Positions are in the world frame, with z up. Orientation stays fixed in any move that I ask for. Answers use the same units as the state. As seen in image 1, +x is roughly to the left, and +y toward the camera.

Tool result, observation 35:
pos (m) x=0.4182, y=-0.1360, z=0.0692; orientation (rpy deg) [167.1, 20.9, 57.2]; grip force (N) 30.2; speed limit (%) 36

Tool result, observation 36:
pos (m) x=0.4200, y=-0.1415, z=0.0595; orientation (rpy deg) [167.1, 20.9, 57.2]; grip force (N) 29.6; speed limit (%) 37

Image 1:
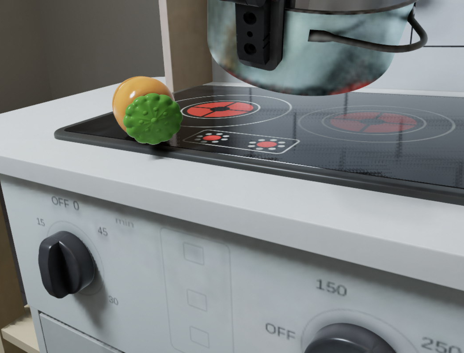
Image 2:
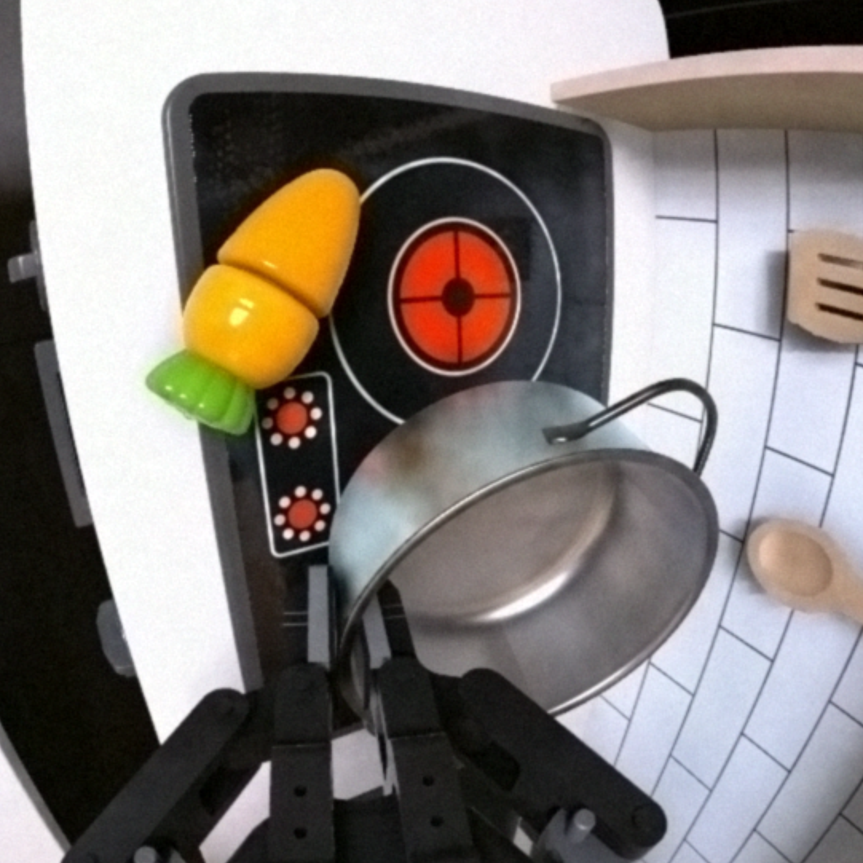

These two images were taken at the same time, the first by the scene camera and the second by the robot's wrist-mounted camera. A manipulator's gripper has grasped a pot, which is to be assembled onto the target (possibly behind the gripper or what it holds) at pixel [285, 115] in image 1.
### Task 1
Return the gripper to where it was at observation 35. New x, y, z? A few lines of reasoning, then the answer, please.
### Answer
Now at x=0.4200, y=-0.1415, z=0.0595
Move by x=-0.0018, y=0.0055, z=0.0097
x: 0.4200 - 0.0018 = 0.4182
y: -0.1415 + 0.0055 = -0.1360
z: 0.0595 + 0.0097 = 0.0692
Final answer: x=0.4182, y=-0.1360, z=0.0692
